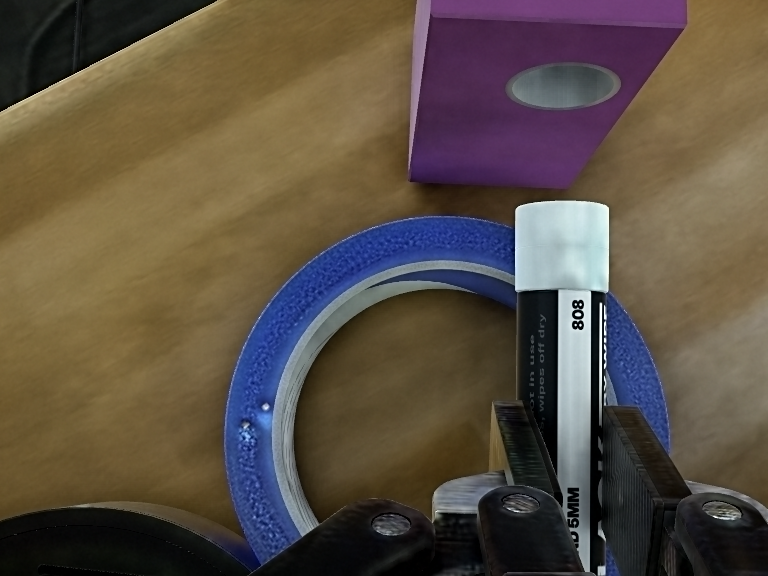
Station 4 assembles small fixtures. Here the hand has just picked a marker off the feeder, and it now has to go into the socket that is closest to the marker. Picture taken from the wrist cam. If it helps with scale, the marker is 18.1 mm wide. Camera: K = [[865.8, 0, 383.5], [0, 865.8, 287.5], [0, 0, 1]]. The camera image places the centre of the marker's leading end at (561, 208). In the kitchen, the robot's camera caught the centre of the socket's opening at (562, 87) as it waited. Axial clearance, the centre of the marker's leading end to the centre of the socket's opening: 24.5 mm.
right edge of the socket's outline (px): (613, 85)
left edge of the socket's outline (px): (512, 90)
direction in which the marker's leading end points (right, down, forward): [0.02, -1.00, 0.07]
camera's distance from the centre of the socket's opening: 18.2 cm
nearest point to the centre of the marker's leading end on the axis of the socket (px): (562, 204)
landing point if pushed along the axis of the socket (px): (561, 92)
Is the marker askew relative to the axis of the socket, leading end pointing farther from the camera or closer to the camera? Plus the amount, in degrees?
closer, 7°
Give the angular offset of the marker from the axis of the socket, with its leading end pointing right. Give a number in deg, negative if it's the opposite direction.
0
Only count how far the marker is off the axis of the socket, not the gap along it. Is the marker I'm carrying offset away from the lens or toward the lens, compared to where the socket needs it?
It's offset away from the lens.
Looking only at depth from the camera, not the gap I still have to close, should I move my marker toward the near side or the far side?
Toward the near side.
